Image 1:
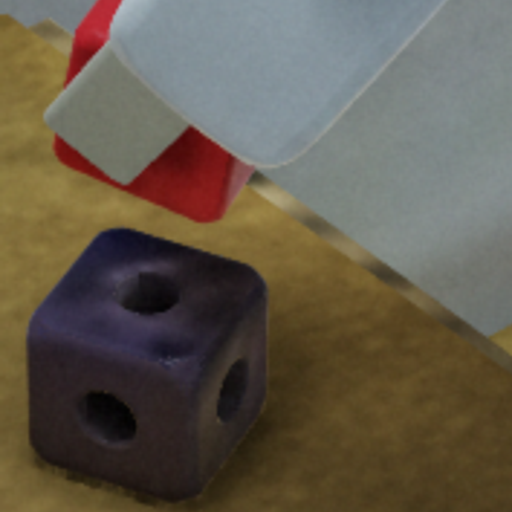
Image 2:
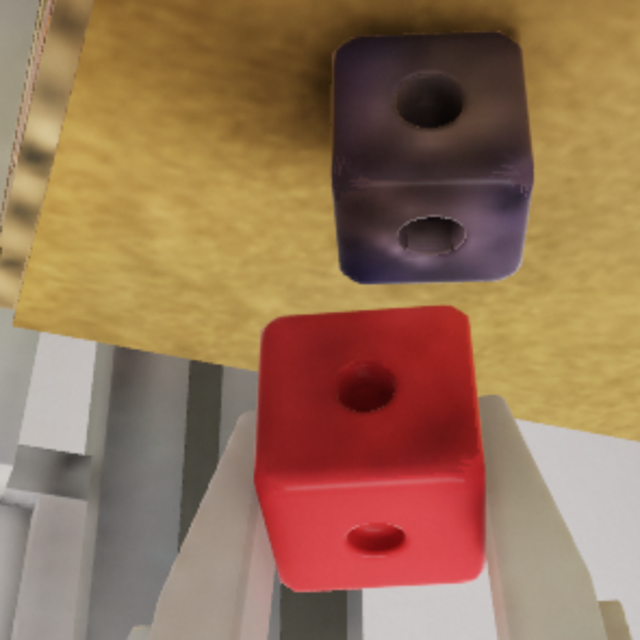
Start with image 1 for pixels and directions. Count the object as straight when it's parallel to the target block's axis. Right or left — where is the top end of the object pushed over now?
It is pushed over to the right.
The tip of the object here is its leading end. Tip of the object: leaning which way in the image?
Left
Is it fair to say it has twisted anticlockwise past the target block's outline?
Yes
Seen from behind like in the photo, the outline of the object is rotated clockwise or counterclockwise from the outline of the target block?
counterclockwise
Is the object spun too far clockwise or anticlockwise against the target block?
anticlockwise
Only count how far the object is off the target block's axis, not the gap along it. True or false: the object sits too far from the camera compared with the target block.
True
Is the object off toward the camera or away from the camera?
away from the camera
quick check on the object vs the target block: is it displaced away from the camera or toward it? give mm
away from the camera, 10.9 mm
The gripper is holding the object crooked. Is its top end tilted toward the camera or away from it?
toward
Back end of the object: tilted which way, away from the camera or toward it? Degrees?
Toward the camera, 6°
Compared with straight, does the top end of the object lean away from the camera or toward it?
toward
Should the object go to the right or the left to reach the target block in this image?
The left
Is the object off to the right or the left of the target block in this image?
The right
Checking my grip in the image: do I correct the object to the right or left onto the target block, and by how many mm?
Left, 3.6 mm
